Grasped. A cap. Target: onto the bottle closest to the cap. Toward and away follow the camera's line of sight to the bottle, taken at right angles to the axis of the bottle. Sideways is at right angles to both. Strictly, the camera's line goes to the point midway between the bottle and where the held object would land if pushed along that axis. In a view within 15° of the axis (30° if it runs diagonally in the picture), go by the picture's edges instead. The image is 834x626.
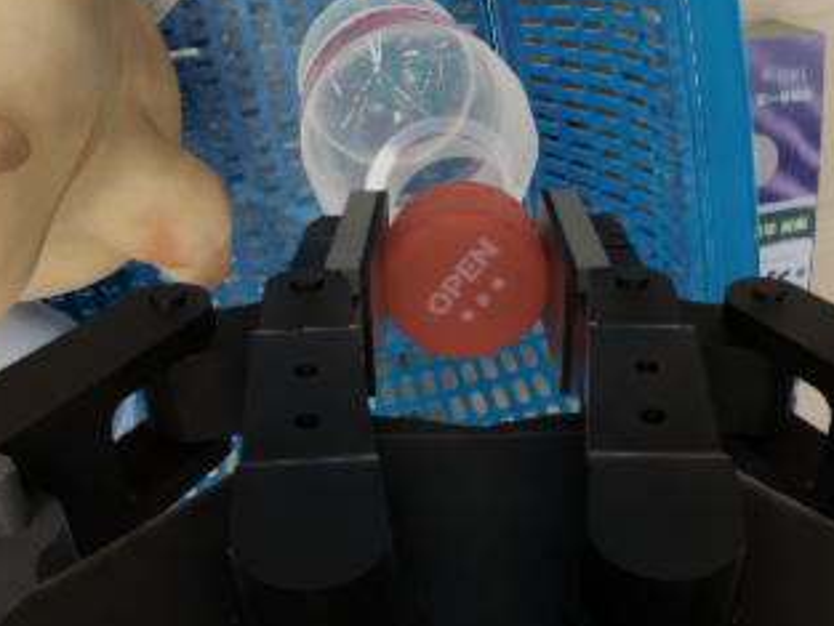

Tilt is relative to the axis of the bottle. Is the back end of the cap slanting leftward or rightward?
It slants leftward.

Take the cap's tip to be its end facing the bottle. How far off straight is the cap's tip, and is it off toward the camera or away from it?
5°, away from the camera

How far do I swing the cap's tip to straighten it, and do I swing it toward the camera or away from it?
5°, toward the camera

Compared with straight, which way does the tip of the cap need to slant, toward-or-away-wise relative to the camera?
Toward the camera

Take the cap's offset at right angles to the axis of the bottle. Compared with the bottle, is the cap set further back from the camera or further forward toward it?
Further back

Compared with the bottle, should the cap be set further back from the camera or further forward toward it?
Further forward
